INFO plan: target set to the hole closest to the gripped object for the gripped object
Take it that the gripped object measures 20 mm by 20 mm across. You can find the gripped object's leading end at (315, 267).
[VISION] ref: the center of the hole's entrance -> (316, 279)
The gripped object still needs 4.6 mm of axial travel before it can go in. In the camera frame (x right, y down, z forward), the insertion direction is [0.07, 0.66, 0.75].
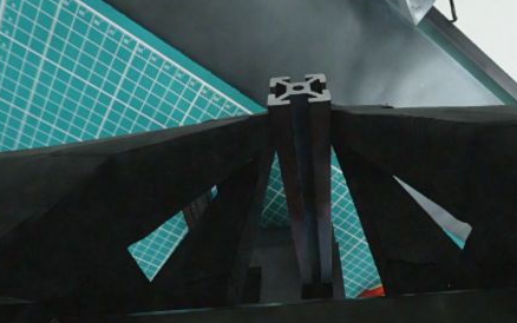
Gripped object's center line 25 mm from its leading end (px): (314, 250)
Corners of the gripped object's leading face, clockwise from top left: (301, 254), (327, 252), (331, 282), (302, 284)
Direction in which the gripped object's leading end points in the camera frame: [0.07, 0.78, 0.62]
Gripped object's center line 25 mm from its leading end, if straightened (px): (314, 258)
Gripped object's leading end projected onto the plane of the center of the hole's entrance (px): (315, 269)
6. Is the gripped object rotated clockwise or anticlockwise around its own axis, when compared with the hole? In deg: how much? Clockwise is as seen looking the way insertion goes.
1.1° anticlockwise
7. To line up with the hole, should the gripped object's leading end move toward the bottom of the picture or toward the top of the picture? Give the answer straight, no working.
Down
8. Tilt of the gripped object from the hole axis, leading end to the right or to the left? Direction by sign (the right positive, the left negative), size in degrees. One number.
0.1
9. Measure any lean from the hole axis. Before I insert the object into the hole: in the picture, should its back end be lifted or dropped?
Dropped
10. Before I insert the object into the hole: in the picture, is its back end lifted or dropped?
Lifted
